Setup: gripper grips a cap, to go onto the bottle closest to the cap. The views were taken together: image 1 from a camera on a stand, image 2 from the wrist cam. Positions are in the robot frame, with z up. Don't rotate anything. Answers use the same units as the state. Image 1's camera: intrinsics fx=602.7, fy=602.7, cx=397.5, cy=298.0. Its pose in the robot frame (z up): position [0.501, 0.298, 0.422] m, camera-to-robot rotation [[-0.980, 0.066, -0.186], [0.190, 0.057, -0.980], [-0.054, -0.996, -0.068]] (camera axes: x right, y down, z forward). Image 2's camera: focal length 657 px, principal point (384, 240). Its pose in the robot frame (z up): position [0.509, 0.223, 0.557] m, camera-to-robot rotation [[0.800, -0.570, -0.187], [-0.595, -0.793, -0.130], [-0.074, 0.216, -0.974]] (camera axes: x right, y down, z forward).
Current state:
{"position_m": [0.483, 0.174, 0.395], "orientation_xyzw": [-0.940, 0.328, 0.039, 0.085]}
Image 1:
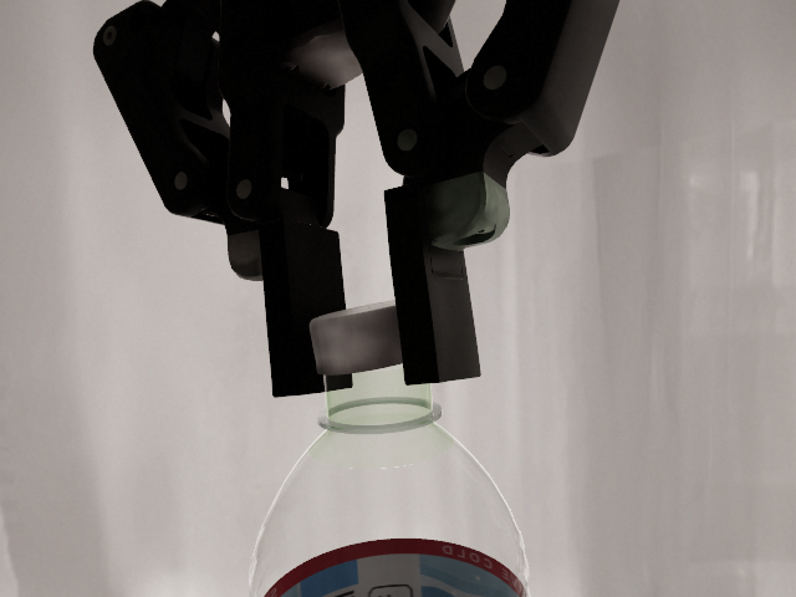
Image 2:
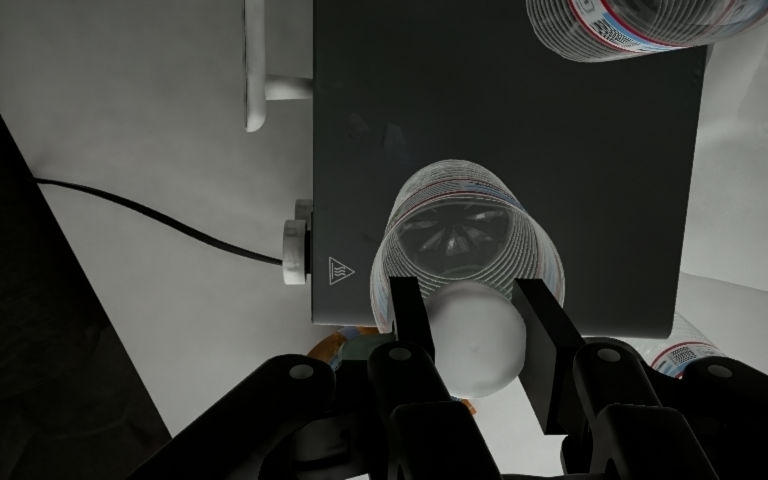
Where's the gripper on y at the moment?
0.174 m

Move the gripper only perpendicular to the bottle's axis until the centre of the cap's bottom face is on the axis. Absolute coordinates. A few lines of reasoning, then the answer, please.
Now at [0.483, 0.174, 0.395]
Move by [0.000, -0.005, 0.000]
x: 0.483 + 0.000 = 0.483
y: 0.174 - 0.005 = 0.169
z: 0.395 + 0.000 = 0.395
=> [0.483, 0.169, 0.395]

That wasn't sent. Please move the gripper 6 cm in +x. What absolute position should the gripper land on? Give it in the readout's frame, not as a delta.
[0.543, 0.174, 0.395]
